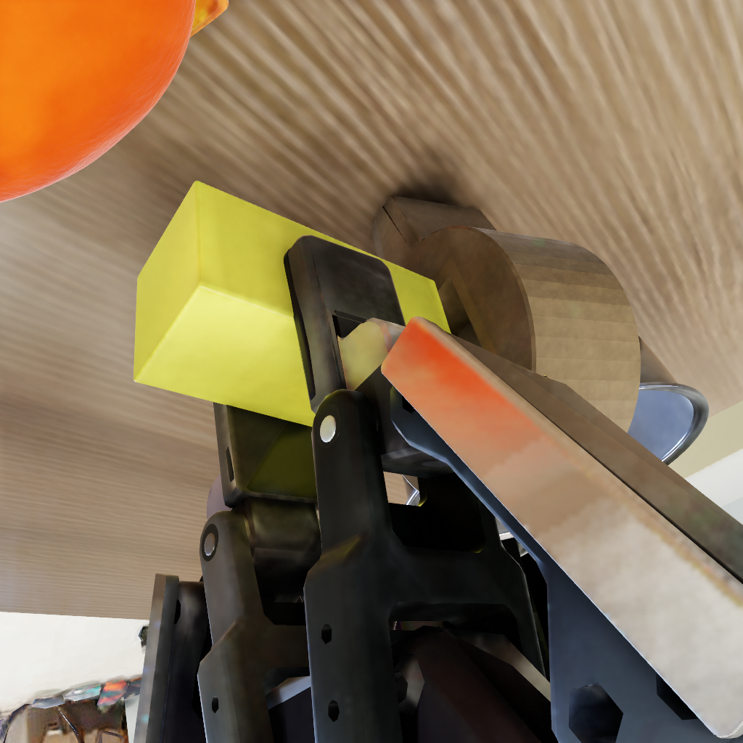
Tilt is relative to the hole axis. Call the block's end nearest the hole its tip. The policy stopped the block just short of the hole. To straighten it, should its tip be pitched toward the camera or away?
Its tip should be pitched toward the camera.
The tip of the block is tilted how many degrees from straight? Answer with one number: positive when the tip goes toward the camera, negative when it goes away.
-4°
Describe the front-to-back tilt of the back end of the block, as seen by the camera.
Leaning toward the camera
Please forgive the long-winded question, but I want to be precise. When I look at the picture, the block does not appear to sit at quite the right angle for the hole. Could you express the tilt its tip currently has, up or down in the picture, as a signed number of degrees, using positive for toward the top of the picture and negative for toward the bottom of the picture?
-13°
